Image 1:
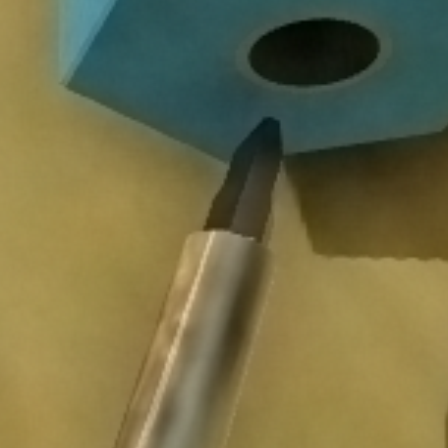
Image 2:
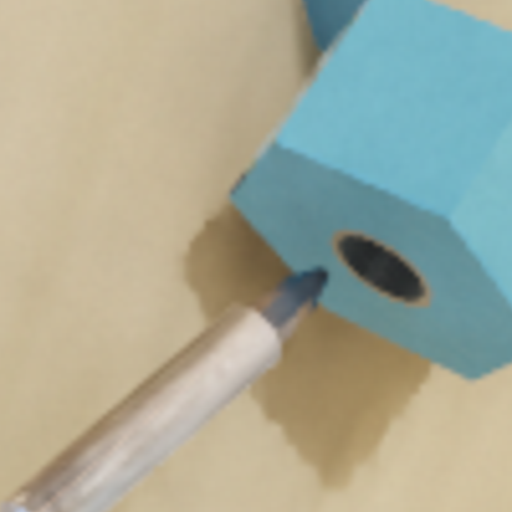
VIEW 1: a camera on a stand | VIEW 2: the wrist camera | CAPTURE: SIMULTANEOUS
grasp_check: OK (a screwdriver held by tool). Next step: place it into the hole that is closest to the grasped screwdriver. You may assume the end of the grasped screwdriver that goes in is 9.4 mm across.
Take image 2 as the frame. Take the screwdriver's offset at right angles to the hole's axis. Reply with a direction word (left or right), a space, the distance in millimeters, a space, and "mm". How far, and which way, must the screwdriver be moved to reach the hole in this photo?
right 6.2 mm

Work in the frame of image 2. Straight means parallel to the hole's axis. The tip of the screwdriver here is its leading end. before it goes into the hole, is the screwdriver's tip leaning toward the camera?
no

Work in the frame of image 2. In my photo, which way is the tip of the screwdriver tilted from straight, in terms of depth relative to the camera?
Away from the camera

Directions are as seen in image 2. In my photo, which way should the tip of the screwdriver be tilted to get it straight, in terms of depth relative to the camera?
Toward the camera

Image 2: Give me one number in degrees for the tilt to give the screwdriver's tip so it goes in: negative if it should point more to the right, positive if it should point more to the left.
+12°
